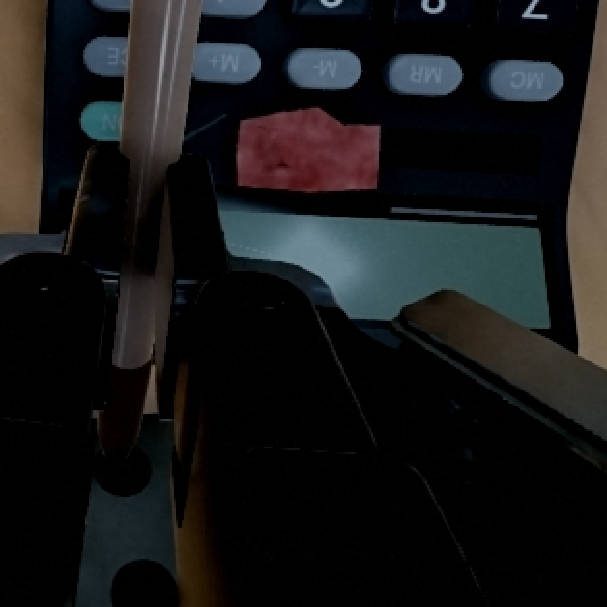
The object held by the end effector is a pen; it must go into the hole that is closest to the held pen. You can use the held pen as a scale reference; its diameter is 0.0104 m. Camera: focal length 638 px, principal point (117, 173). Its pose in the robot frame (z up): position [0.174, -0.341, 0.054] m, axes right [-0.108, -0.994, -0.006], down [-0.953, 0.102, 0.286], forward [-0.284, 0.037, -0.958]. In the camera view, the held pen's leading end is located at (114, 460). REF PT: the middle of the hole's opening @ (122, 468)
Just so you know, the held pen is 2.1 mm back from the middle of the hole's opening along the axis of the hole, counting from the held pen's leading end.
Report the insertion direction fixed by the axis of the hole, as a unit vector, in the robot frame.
[-0.95, 0.18, -0.25]
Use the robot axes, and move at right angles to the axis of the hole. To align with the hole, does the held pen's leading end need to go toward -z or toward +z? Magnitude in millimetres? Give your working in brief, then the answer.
Move to the right ≈ 1.8 mm, along [-0.21, -0.97, 0.08]
Move away from the viewer ≈ 0.0 mm, along [0.23, -0.13, -0.96]
z: 1.8 × 0.08 + 0.0 × -0.96 = 0.1 mm
Answer: 0.1 mm +z
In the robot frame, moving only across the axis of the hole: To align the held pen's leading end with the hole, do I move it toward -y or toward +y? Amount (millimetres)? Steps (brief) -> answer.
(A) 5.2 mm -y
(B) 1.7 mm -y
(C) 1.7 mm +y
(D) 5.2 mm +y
Move to the right ≈ 1.8 mm, along [-0.21, -0.97, 0.08]
Move away from the viewer ≈ 0.0 mm, along [0.23, -0.13, -0.96]
y: 1.8 × -0.97 + 0.0 × -0.13 = -1.7 mm
Answer: B
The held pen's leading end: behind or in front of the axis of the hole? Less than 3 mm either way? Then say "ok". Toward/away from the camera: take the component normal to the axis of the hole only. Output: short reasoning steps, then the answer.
Leading end at (114, 460), hole at (122, 468)
Gap along the axis ≈ 2.1 mm
Pushed straight in, it lands at (114, 466)
Its miss has a component of 0.2 px away from the viewer
Scale that way ≈ 4.14 px/mm
Offset = 0.2 / 4.14 = 0.0 mm
Answer: ok
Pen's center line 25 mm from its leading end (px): (123, 382)
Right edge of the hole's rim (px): (151, 472)
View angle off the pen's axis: 35°
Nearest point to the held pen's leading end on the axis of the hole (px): (123, 462)
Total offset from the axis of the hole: 1.8 mm
